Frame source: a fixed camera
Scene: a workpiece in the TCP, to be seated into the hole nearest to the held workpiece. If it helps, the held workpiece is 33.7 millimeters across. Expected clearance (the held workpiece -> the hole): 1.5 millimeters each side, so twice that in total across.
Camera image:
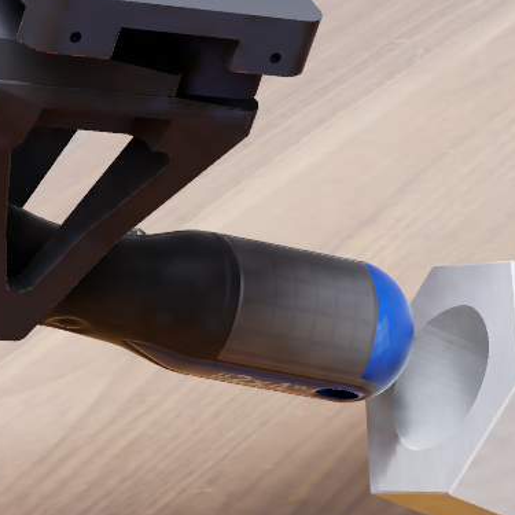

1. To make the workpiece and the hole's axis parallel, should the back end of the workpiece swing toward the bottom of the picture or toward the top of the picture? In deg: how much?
Up, 10°

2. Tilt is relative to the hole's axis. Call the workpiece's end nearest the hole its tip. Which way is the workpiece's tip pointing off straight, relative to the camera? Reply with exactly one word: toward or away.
toward

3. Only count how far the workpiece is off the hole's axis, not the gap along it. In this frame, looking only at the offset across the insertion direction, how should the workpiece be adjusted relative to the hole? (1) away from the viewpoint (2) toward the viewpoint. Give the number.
2

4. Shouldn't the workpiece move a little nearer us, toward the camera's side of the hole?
Yes

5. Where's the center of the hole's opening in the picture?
[439, 377]

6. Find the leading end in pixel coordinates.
[401, 341]

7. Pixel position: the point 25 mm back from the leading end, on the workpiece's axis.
[309, 324]

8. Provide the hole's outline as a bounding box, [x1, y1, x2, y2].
[392, 304, 489, 450]

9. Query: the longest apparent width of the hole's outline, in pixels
154 px

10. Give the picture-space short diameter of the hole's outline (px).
82 px

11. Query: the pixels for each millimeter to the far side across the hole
2.2

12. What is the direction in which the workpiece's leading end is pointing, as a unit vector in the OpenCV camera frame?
[0.86, 0.17, 0.48]

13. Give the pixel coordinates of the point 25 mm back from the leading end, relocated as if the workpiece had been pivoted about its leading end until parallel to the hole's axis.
[317, 306]

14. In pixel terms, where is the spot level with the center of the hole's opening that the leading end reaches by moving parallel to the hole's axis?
[437, 356]

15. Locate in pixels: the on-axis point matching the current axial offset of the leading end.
[403, 362]
